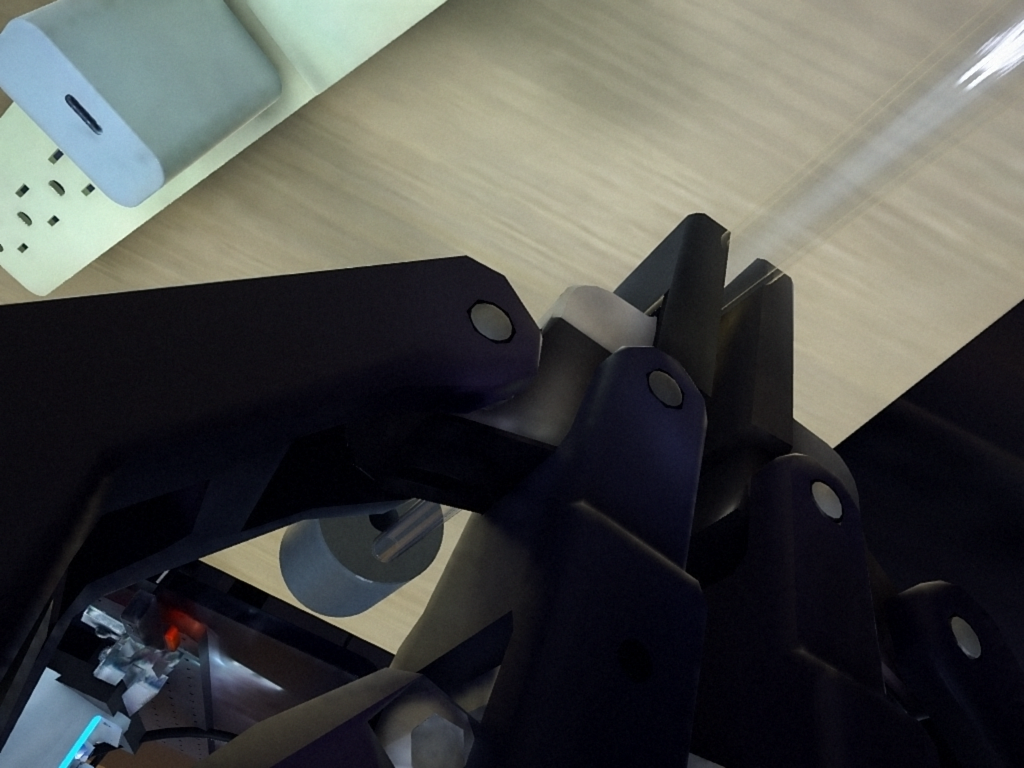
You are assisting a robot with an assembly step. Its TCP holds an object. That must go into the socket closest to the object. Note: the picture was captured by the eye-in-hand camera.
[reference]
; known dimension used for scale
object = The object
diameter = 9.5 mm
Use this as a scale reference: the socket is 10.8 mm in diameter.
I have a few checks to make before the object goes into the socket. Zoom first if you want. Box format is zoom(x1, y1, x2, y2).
zoom(310, 480, 490, 660)
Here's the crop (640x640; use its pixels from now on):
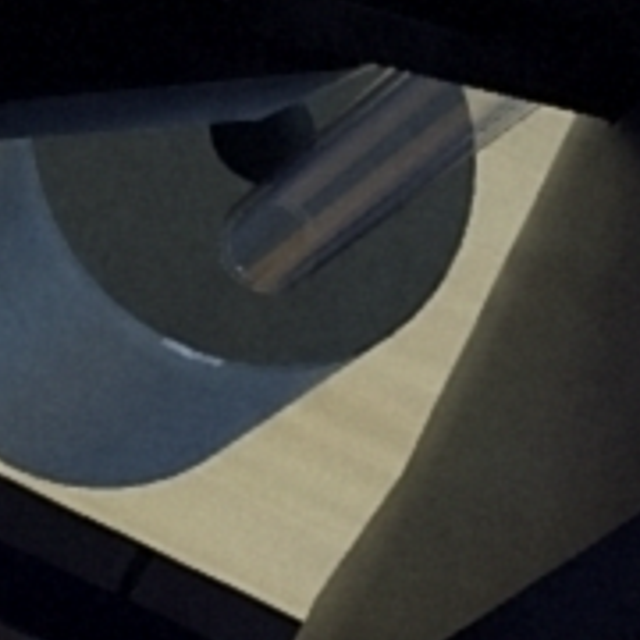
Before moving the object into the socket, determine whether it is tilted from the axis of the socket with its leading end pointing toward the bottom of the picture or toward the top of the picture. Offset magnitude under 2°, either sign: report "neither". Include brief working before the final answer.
Leading end at [267, 242]
30 mm back along its center line: [374, 157]
If it were straight, that would be at [401, 134]
The difference has a component of 27.7 px toward the bottom of the picture
At about 11.24 px/mm, that's 27.7 / 11.24 = 2.5 mm
Its tail end leans asin(2.5 / 30) = 5° that way, so its leading end points toward the top of the picture
Answer: Up
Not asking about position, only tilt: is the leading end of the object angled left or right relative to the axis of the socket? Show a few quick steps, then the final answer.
Leading end at [267, 242]
30 mm back along its center line: [374, 157]
If it were straight, that would be at [401, 134]
The difference has a component of 24.7 px left
At about 11.17 px/mm, that's 24.7 / 11.17 = 2.2 mm
Its tail end leans asin(2.2 / 30) = 4° that way, so its leading end points right
Answer: Right
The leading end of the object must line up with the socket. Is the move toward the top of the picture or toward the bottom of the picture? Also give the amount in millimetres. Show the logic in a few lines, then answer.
Leading end at [267, 242], socket at [262, 130]
Gap along the axis ≈ 2.4 mm
Pushed straight in, it lands at [258, 250]
Its miss has a component of 119.0 px toward the bottom of the picture
Scale that way ≈ 10.08 px/mm
Offset = 119.0 / 10.08 = 11.8 mm
Answer: Up, 11.8 mm
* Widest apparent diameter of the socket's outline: 112 px
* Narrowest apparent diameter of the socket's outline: 101 px
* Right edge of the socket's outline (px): [315, 141]
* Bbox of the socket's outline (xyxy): [209, 77, 315, 185]
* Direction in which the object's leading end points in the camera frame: [-0.44, 0.42, 0.79]
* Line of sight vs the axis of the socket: 29°
